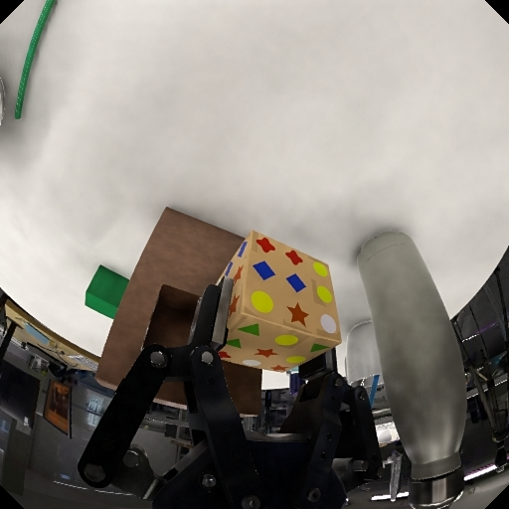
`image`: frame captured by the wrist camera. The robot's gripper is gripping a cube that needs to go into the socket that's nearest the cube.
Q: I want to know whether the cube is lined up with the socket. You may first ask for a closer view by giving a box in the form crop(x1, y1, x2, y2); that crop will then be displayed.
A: crop(60, 180, 360, 480)
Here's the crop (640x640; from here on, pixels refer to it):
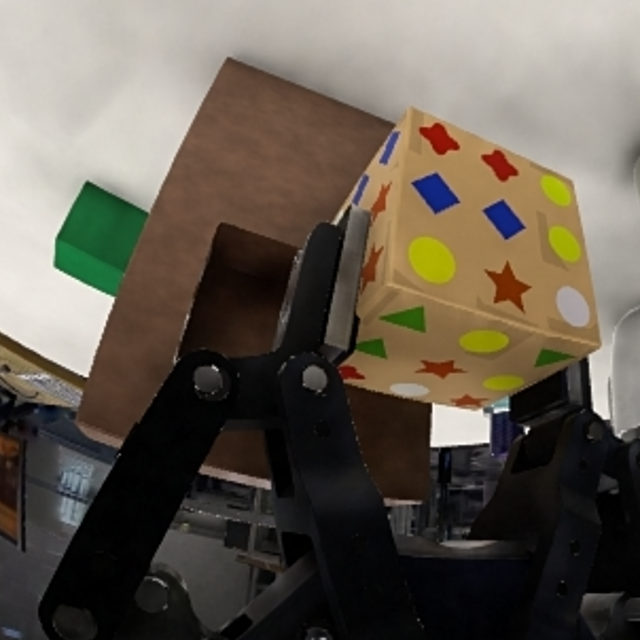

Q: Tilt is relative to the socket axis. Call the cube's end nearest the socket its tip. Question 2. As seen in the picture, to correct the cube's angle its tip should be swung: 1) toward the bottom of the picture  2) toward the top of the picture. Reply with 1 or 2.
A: 2

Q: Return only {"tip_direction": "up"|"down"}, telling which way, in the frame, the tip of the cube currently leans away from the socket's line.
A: {"tip_direction": "down"}

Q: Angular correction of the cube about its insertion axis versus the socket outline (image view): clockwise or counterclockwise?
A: counterclockwise
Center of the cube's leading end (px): (400, 316)
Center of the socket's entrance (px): (283, 324)
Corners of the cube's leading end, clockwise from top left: (331, 220), (473, 270), (474, 413), (301, 373)
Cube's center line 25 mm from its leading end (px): (441, 279)
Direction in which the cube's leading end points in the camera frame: [-0.46, 0.62, 0.63]
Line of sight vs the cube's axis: 36°
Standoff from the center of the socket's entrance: 19.9 mm
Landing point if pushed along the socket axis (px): (374, 337)
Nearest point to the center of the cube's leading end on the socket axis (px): (300, 301)
